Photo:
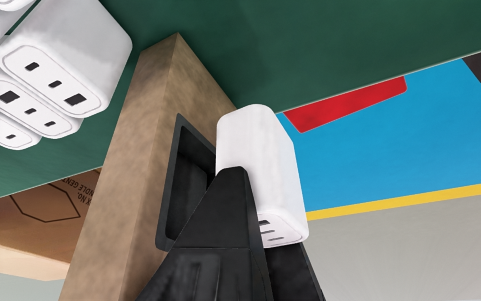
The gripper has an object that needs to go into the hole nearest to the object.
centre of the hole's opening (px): [204, 193]
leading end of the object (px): [233, 185]
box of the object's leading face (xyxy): [210, 124, 252, 248]
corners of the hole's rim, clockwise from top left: [181, 123], [229, 167], [227, 261], [164, 236]
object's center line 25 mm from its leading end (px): [281, 172]
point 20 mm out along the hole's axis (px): [240, 185]
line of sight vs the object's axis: 65°
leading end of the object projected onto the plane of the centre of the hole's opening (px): [206, 192]
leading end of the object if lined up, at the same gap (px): [231, 187]

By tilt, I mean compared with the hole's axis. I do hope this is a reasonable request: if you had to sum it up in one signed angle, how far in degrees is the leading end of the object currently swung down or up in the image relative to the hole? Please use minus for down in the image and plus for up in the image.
-2°

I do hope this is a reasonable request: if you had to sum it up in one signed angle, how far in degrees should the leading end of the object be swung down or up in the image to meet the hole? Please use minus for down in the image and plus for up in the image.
+2°

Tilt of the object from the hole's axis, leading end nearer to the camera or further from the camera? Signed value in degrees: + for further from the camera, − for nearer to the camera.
0

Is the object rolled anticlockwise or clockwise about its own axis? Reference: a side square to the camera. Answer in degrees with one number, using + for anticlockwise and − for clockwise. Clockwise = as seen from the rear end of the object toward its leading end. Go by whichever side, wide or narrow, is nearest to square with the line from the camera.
-31
